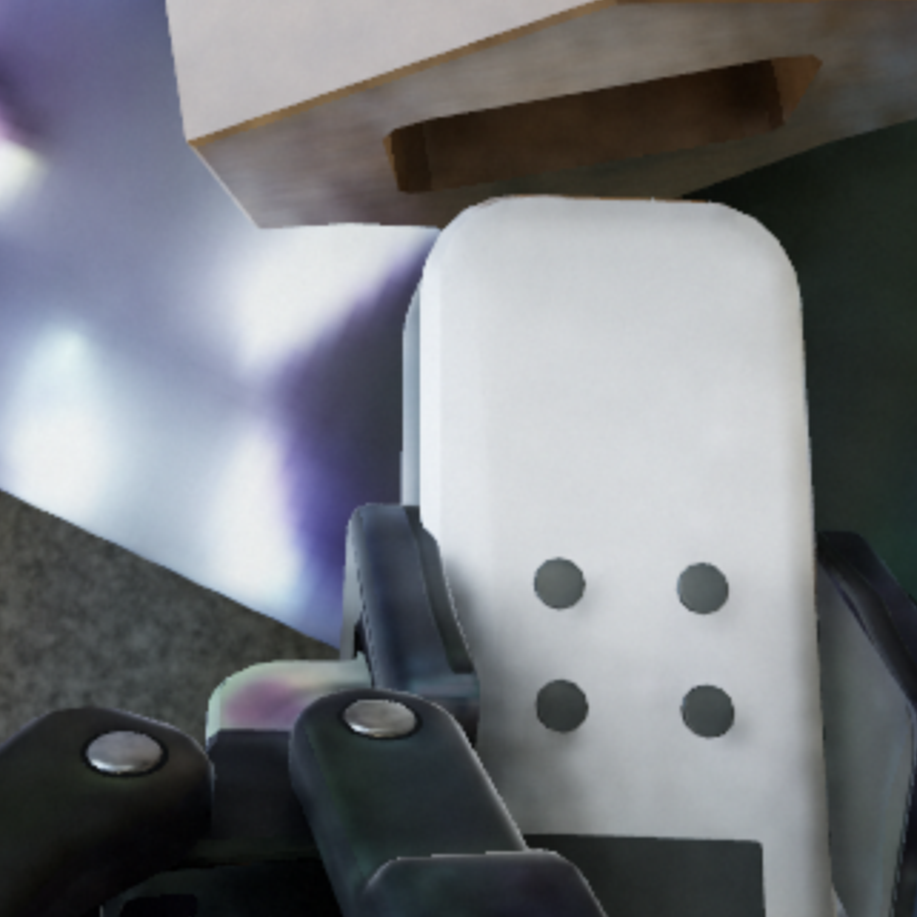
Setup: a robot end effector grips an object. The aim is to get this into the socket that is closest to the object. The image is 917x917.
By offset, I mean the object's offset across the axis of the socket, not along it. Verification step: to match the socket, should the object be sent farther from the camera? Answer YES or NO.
NO
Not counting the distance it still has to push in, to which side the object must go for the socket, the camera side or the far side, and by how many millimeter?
To the camera side, 10 mm.
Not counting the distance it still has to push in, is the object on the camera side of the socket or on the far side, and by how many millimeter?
On the far side, 10 mm.
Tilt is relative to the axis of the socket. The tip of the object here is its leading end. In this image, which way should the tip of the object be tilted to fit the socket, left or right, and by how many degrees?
Left, 8 degrees
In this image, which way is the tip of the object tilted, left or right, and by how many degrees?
Right, 8 degrees
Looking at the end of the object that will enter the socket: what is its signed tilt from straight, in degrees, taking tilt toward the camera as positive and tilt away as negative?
-8°
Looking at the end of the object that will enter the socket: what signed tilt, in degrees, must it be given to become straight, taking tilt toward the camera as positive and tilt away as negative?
8°
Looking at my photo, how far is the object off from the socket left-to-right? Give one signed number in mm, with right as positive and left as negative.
-2 mm
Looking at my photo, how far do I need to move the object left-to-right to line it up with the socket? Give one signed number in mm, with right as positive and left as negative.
+2 mm
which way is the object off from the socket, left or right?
left
